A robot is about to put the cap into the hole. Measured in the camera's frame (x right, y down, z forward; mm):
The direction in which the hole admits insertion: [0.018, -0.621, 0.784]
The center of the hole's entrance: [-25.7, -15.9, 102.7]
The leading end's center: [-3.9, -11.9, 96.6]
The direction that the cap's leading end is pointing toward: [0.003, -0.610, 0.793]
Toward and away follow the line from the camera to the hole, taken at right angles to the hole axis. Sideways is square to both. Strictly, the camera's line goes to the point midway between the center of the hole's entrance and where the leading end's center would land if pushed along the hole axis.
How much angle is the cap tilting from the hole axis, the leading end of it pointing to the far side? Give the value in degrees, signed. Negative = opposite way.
+1
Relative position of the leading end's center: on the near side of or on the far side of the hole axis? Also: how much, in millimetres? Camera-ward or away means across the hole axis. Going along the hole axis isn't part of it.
near side, 7.3 mm
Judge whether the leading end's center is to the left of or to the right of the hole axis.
right
